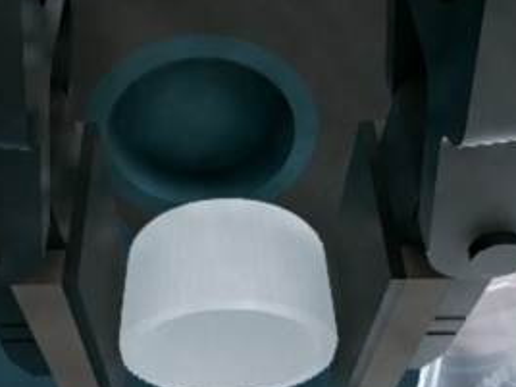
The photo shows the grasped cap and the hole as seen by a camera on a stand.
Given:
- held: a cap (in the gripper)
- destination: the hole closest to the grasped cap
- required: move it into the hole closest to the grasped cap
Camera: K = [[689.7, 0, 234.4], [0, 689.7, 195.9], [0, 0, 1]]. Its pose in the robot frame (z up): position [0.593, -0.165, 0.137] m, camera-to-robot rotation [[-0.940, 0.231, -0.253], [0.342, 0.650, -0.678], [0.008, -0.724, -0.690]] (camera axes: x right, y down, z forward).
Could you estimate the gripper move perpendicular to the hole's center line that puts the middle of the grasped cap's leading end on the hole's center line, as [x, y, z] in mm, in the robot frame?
[3.0, -0.9, 4.5]

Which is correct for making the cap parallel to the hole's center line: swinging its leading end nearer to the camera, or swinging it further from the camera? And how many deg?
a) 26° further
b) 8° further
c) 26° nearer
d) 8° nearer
b

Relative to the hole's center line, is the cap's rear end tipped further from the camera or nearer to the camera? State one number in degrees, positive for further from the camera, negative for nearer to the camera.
8

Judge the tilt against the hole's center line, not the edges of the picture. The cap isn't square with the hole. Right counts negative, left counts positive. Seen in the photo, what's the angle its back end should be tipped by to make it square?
-3°

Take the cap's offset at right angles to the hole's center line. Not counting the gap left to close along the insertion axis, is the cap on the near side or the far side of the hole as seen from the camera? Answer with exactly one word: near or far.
far

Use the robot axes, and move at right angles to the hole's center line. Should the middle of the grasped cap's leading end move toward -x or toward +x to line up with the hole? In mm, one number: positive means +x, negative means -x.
3.0

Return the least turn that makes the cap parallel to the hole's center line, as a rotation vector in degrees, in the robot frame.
[8, -2, 2]

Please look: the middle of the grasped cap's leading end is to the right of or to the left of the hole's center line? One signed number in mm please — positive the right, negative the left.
2.9

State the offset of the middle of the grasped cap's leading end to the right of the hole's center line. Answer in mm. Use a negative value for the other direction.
2.9
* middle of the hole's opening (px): (201, 138)
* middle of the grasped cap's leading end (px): (226, 252)
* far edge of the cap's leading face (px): (229, 300)
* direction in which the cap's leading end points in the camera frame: [-0.02, -0.78, 0.62]
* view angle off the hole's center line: 39°
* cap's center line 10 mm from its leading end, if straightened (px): (230, 303)
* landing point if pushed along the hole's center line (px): (219, 156)
